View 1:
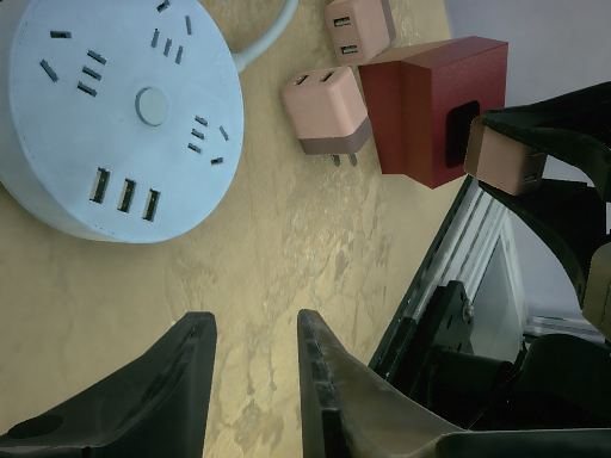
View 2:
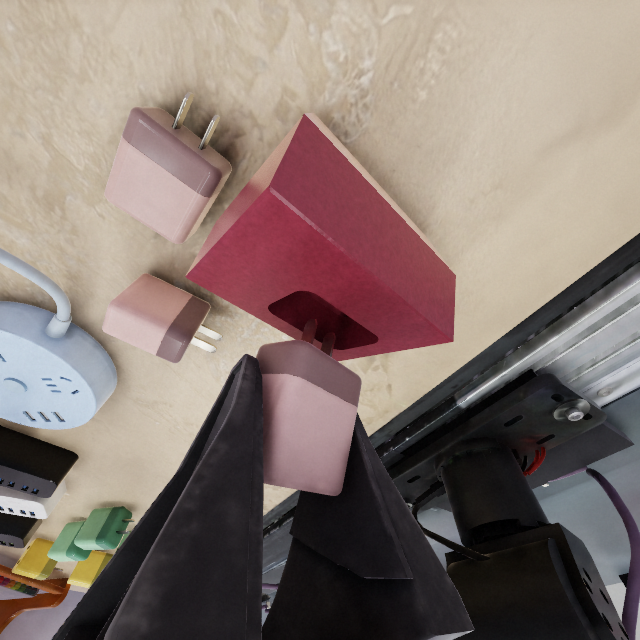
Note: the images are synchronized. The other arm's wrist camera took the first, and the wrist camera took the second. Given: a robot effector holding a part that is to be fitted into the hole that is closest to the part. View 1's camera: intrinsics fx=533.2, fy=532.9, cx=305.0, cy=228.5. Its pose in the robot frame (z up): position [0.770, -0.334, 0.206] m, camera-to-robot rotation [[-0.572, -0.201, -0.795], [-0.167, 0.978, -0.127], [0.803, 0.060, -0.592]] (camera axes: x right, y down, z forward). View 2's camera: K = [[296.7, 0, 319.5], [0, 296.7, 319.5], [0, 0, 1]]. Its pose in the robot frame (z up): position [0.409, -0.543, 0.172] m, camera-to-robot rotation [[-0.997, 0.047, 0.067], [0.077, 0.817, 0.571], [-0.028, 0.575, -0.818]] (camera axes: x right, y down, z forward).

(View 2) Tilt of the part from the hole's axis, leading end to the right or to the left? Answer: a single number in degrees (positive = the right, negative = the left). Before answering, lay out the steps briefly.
Leading end at x=322, y=326
50 mm back along its center line: x=291, y=447
If it were straight, that would be at x=289, y=447
The difference has a component of 2.5 px to the right
At about 2.77 px/mm, that's 2.5 / 2.77 = 0.9 mm
Its rear end leans asin(0.9 / 50) = 1° that way, so its leading end points to the left
So: -1
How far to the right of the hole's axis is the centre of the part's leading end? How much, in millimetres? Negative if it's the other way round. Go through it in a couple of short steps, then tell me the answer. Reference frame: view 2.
Leading end at x=322, y=326, hole at x=323, y=324
Gap along the axis ≈ 1.1 mm
Pushed straight in, it lands at x=322, y=324
Its miss has a component of 1.0 px to the left
Scale that way ≈ 2.28 px/mm
Offset = 1.0 / 2.28 = 0.4 mm
So: -0.4
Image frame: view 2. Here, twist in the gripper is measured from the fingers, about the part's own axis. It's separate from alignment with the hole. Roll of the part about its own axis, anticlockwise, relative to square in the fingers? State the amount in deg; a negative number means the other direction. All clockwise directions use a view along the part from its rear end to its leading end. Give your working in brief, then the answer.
Across its leading end, its midline runs from x=311, y=318 to x=331, y=333
Square in the fingers, that would run from x=309, y=319 to x=333, y=333
So it's rolled about 10° clockwise
So: -10
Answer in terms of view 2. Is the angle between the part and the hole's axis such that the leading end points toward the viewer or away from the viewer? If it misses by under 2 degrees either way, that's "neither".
neither
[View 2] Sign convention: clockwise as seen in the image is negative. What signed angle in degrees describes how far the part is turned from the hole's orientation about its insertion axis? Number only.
-9
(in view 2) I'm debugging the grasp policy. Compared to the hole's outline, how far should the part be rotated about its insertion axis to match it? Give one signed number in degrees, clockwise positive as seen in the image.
-9°
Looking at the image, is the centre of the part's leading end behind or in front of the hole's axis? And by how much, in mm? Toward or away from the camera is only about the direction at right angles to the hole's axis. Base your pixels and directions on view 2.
0.2 mm in front
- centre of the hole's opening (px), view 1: x=462, y=135
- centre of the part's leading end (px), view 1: x=463, y=135
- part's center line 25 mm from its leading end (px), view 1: x=489, y=146
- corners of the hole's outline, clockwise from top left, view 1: x=445, y=111, x=480, y=97, x=478, y=157, x=445, y=171
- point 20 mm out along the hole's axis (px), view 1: x=483, y=143
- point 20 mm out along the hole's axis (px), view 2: x=312, y=367
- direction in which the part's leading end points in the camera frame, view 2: [0.22, -0.87, 0.44]
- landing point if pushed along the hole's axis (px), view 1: x=462, y=134
